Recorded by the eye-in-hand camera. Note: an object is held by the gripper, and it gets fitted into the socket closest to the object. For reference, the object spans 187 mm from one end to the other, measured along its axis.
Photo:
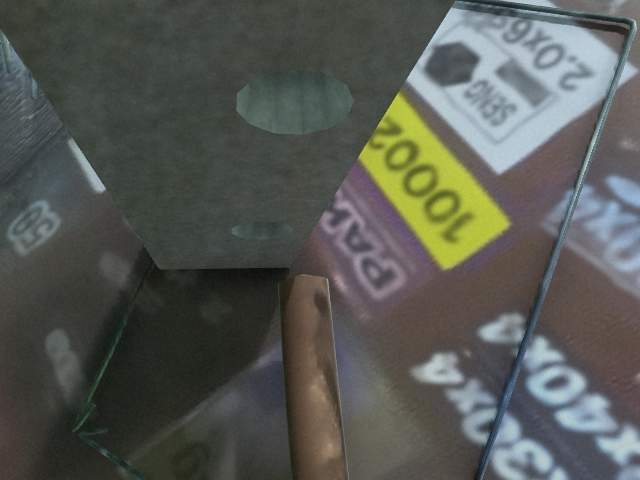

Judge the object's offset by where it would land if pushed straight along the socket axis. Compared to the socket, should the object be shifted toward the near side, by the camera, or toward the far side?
Toward the near side, 13.4 mm.
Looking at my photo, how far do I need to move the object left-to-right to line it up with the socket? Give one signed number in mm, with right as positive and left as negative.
-10.6 mm
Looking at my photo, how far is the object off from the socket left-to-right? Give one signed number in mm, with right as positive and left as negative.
+10.6 mm
